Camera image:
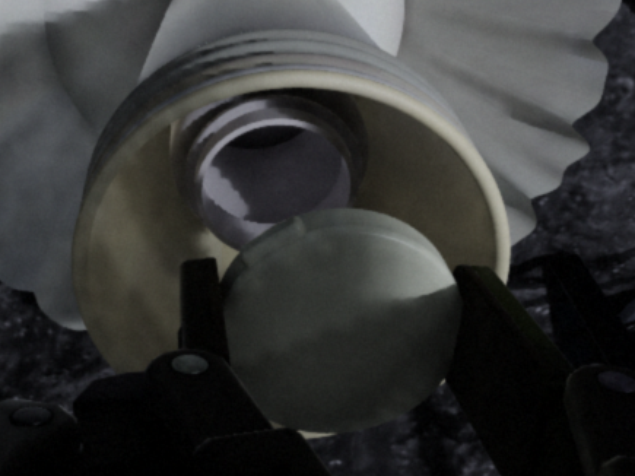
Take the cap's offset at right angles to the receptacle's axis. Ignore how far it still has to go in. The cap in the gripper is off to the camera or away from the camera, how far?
To the camera, 1.1 mm.

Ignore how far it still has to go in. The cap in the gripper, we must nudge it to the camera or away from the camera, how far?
Away from the camera, 1.1 mm.

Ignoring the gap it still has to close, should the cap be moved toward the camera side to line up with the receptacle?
No

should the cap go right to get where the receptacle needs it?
no

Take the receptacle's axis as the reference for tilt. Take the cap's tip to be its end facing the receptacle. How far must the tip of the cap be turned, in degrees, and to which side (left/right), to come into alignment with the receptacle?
3 degrees, right
